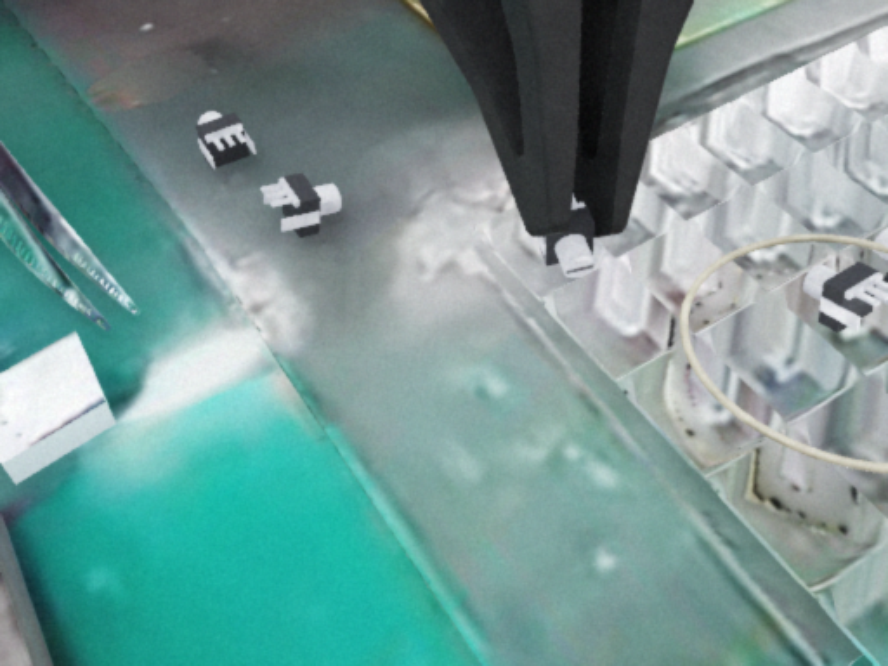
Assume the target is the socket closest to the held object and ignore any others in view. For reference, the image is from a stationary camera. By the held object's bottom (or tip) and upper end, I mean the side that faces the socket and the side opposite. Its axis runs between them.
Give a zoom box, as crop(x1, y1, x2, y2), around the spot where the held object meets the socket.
crop(460, 90, 740, 370)
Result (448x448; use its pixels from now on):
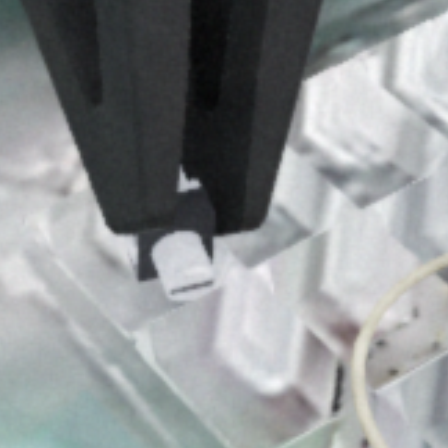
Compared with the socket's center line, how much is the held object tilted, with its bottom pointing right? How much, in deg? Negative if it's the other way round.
+3
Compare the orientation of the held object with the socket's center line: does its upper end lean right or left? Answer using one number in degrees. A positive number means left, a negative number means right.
+3
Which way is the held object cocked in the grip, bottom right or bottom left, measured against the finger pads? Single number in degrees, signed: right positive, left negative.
+14
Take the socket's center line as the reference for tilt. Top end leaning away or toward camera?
toward
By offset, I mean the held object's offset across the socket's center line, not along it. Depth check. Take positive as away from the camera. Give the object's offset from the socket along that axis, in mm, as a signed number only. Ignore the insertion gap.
-4
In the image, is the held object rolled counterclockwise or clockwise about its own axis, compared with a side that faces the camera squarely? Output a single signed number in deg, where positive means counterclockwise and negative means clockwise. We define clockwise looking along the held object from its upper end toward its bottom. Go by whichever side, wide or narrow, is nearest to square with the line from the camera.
+19
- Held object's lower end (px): (169, 260)
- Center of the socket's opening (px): (134, 246)
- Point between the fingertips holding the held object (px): (185, 231)
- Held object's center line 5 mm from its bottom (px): (170, 233)
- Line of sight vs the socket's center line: 46°
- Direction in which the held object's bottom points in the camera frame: [0.08, 0.57, 0.82]
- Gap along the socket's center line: 2 mm
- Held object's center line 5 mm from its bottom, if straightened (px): (172, 230)
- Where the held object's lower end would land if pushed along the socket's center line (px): (168, 269)
